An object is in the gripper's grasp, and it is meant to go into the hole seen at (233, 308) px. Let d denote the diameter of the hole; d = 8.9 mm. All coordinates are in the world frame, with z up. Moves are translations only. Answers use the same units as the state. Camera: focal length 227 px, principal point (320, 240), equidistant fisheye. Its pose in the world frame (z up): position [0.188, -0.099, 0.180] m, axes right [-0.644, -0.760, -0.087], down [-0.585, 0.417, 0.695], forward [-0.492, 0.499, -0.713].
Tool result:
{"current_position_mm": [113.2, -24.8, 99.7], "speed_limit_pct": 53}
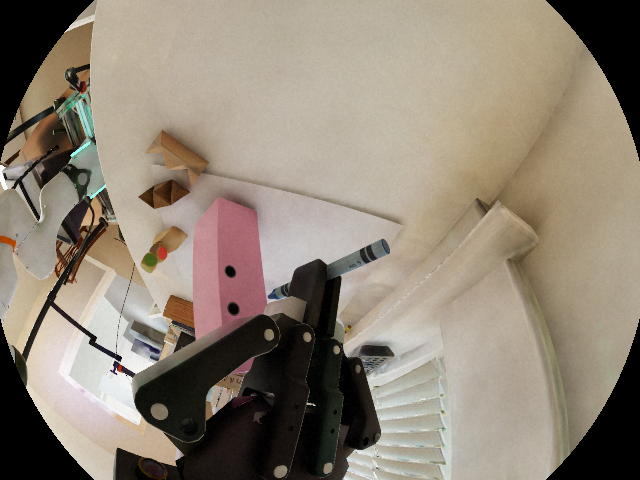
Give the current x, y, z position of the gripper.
[113.2, -24.8, 99.7]
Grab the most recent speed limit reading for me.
53%
